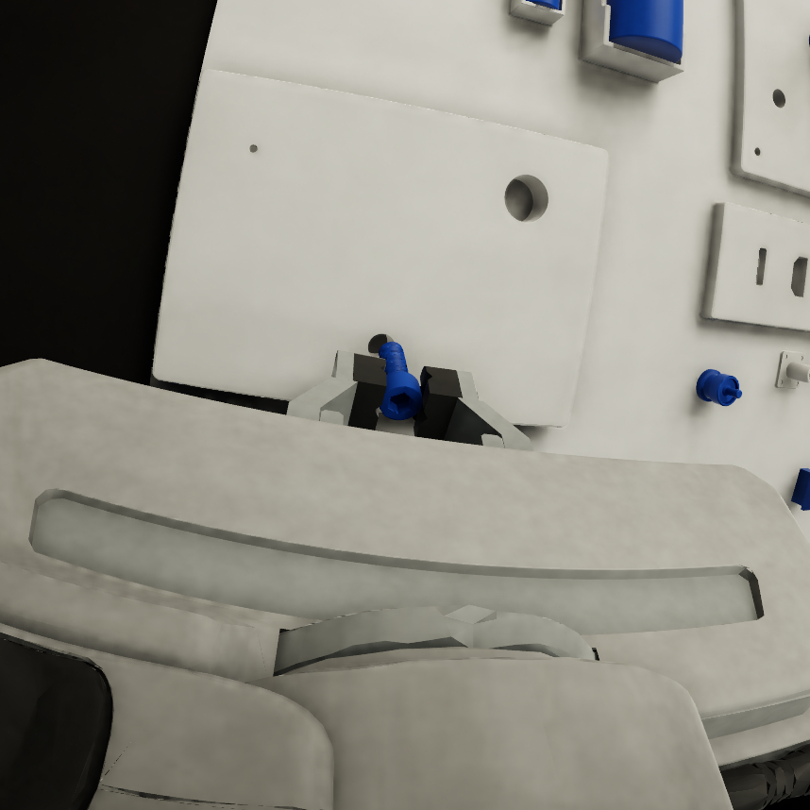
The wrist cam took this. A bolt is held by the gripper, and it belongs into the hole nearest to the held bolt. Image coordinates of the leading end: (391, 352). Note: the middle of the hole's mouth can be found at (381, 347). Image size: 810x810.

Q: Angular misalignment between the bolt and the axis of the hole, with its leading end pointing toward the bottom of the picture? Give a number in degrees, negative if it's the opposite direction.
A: -23
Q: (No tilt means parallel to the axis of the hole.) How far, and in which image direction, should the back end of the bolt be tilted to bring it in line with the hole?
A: 3° to the right
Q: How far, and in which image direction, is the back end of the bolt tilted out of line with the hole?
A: 3° to the left
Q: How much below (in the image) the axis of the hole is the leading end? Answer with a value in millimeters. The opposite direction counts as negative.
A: 0.6
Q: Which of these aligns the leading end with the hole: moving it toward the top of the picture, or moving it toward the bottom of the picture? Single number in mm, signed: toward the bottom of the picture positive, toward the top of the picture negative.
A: -0.6
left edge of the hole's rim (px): (368, 347)
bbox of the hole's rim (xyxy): [368, 334, 394, 360]
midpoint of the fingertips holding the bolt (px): (398, 377)
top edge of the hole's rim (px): (381, 334)
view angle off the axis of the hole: 13°
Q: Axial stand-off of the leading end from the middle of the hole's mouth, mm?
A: Unclear when looking along the axis: probably 0 to 10 mm. A look from the side would settle it.
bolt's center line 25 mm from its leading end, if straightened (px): (406, 366)
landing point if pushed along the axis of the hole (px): (387, 349)
